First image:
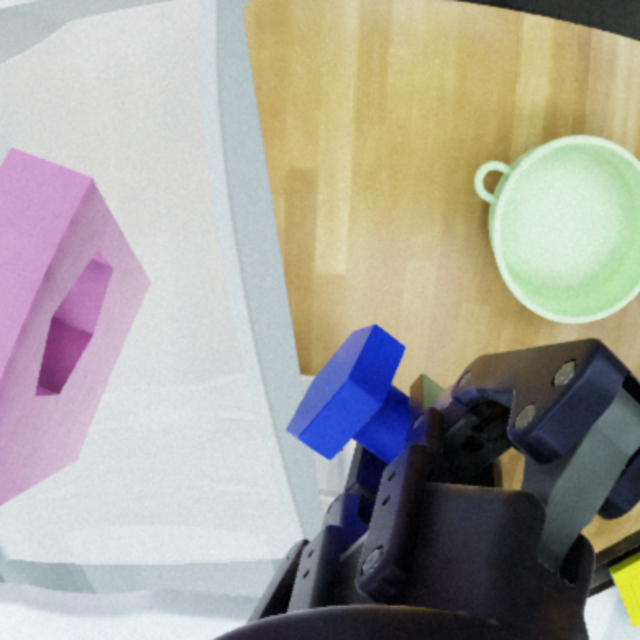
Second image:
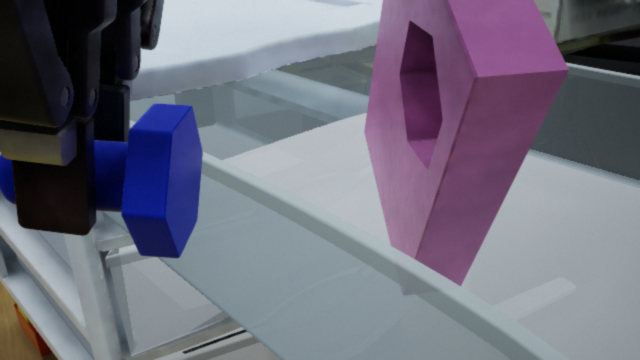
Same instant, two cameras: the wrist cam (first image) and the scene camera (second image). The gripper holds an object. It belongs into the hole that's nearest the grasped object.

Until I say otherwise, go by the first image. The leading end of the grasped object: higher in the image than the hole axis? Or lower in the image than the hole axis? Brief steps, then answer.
Leading end at (327, 379), hole at (75, 326)
Gap along the axis ≈ 78.8 mm
Pushed straight in, it lands at (106, 284)
Its miss has a component of 51.6 px up in the image
Scale that way ≈ 3.22 px/mm
Offset = 51.6 / 3.22 = 16.0 mm
Answer: Higher

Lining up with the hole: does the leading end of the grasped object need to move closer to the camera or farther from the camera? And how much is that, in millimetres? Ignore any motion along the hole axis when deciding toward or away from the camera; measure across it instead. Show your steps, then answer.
The first image: leading end at (327, 379), hole at (75, 326)
The second image: leading end at (186, 181), hole at (418, 94)
Let g be the gap along the axis, d the offset away from the first image's camera, and s the offset downward in the first image
s ≈ -16.0 mm
In the first image it looks 79.5 mm out along the axis: 0.96 g + 0.27 d + 0.01 s = 79.5
In the second image it looks 21.4 mm across the axis (down is positive): 0.7 d - 0.72 s = 21.4
Solving: g = 79.0 mm, d = 14.1 mm
Answer: 14.1 mm closer

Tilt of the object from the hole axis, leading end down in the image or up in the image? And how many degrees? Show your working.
Leading end at (327, 379)
30 mm back along its center line: (397, 430)
If it were straight, that would be at (406, 414)
The difference has a component of 18.2 px down in the image
At about 2.94 px/mm, that's 18.2 / 2.94 = 6.2 mm
Its back end leans asin(6.2 / 30) = 12° that way, so its leading end points up in the image
Answer: 12 degrees up

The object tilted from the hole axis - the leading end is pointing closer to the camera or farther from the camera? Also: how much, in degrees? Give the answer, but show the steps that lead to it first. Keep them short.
Leading end at (327, 379)
30 mm back along its center line: (397, 430)
If it were straight, that would be at (406, 414)
The difference has a component of 0.2 px farther from the camera
At about 1.0 px/mm, that's 0.2 / 1.0 = 0.2 mm
Its back end leans asin(0.2 / 30) = 0° that way
Answer: 0 degrees
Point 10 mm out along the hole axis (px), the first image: (105, 339)
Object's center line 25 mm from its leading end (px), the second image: (109, 176)
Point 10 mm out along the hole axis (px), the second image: (389, 96)
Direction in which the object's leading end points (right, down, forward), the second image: [1.00, 0.06, -0.02]
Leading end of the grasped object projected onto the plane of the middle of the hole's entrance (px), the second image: (423, 158)
